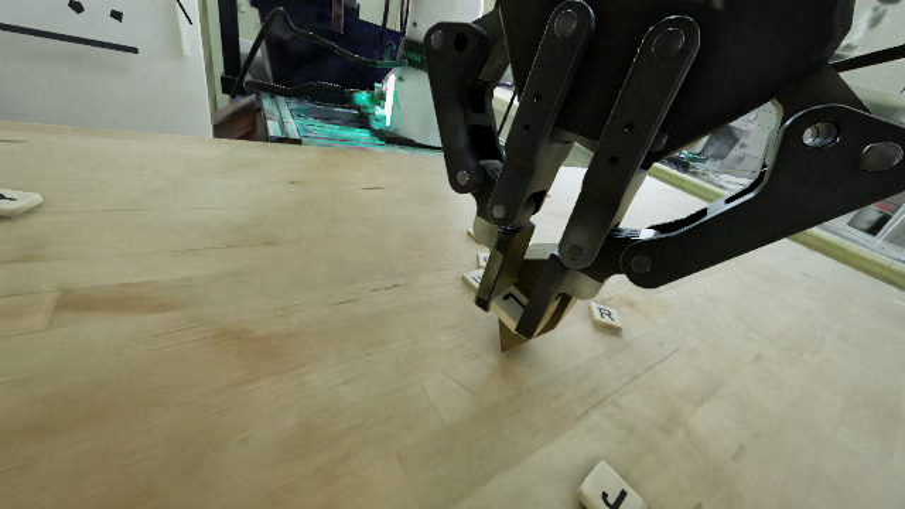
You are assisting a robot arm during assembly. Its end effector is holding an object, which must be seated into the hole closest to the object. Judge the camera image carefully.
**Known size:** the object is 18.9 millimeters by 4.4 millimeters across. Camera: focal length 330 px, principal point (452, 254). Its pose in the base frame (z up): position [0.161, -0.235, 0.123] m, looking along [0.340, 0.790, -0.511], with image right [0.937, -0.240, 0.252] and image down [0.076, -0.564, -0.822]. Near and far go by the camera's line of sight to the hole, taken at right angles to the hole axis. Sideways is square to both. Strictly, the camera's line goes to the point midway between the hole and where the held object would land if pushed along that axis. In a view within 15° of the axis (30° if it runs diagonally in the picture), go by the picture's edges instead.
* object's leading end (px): (522, 298)
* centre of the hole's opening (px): (530, 293)
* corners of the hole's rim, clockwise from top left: (514, 276), (553, 301), (547, 310), (510, 286)
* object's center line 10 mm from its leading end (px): (511, 306)
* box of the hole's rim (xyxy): [510, 276, 553, 310]
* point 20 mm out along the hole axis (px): (509, 311)
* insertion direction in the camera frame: [0.60, -0.28, 0.75]
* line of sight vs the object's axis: 36 degrees
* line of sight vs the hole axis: 34 degrees
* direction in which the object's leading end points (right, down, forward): [0.60, -0.28, 0.75]
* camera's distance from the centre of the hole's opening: 15.5 cm
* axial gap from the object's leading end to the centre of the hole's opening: 1.5 mm
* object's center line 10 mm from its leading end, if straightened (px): (511, 306)
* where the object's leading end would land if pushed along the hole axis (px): (523, 297)
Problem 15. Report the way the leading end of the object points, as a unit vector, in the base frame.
[0.80, 0.61, 0.00]
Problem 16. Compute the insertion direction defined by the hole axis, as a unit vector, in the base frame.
[0.80, 0.60, 0.00]
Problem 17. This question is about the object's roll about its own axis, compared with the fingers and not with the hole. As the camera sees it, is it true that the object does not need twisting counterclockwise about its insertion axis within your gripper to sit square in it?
No
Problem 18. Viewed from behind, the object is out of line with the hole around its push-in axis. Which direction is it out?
Clockwise
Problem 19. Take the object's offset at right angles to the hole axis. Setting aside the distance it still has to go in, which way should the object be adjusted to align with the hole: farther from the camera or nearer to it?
Nearer
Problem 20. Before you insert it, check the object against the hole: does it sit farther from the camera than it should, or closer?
Farther
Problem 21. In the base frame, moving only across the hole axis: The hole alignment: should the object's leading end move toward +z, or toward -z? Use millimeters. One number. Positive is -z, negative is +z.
-3.8
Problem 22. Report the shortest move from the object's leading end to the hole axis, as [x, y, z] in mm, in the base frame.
[1.3, -1.8, 3.8]
